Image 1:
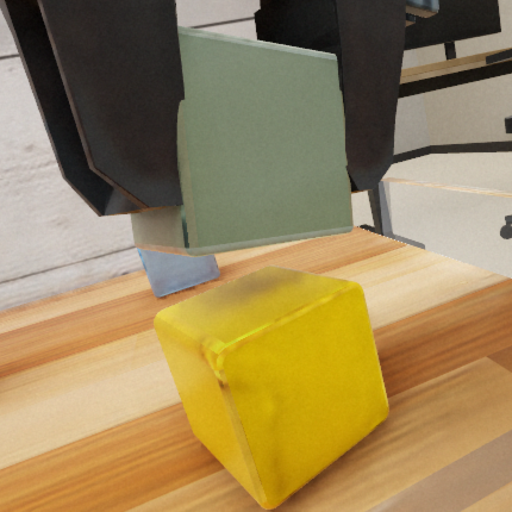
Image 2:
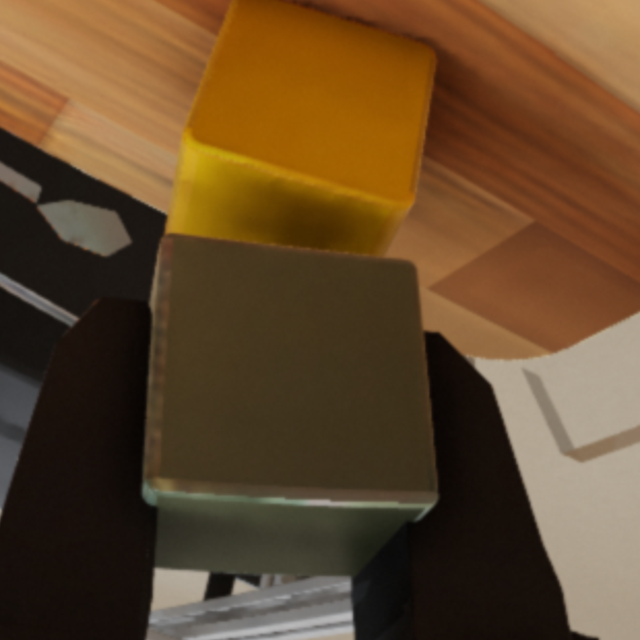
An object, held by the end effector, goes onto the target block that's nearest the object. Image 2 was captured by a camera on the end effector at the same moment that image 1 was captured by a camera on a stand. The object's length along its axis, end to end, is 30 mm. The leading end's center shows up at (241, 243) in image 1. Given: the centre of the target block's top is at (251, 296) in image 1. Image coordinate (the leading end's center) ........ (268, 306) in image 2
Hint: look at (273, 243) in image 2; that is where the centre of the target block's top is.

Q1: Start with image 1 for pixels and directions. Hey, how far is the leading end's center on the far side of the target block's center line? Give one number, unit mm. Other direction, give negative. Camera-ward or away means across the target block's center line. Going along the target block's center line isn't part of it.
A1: +1.3
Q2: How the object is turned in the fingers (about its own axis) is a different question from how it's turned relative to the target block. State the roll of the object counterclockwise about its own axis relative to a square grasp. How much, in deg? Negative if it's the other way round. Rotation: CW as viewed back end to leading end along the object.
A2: -1
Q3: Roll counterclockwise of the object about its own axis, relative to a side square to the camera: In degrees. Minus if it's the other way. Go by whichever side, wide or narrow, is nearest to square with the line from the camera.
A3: +26
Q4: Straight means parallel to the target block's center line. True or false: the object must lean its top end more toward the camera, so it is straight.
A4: True
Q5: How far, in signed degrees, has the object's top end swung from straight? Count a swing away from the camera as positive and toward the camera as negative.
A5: +7°
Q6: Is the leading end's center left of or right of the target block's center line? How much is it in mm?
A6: 1.0 mm right
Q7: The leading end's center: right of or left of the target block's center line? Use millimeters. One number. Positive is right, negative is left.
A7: +1.0
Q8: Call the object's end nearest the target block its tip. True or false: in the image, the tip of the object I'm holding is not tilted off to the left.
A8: False
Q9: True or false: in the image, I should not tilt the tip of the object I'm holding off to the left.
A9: True
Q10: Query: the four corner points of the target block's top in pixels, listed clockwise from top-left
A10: (150, 313), (273, 261), (361, 278), (214, 353)
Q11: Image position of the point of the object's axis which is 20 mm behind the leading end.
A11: (229, 128)
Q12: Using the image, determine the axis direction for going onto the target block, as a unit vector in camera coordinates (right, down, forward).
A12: [0.21, 0.94, 0.28]
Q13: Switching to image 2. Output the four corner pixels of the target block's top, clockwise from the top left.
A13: (181, 143), (410, 210), (349, 324), (158, 269)
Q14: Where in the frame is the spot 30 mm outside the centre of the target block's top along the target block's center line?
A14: (218, 454)
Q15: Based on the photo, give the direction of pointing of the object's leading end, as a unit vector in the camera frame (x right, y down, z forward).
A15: [-0.04, -0.76, 0.65]
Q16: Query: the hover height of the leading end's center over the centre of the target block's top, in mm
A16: 9.7
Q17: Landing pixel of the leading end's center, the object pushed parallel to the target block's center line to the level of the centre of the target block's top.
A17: (284, 243)
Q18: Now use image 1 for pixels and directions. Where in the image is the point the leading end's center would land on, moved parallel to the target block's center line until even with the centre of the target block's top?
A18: (255, 292)
